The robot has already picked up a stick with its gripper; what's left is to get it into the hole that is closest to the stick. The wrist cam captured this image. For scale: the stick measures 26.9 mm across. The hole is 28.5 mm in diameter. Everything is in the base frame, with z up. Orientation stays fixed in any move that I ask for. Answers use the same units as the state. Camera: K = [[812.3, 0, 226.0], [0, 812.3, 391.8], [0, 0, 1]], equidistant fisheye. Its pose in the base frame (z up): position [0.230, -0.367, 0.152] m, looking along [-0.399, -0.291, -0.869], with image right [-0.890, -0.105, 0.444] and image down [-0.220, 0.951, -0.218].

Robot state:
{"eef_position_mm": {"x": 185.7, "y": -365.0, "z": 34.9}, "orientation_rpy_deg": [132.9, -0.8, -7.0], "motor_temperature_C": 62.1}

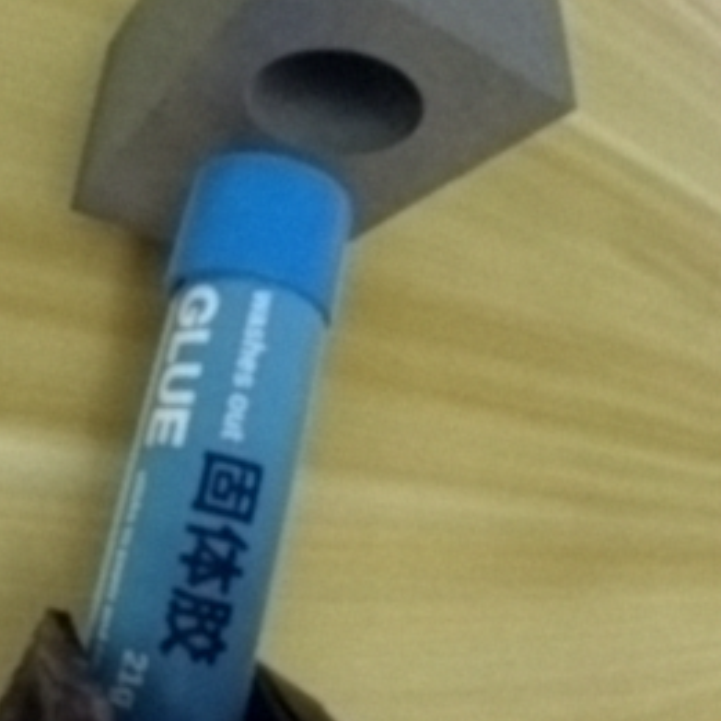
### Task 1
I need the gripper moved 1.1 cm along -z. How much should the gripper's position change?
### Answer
{"x": 0.0, "y": 0.0, "z": -11.0}

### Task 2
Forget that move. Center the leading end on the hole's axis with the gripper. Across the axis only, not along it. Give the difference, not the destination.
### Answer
{"x": -1.7, "y": 0.0, "z": 15.3}

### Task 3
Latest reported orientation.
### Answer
[132.9, -0.8, -7.0]
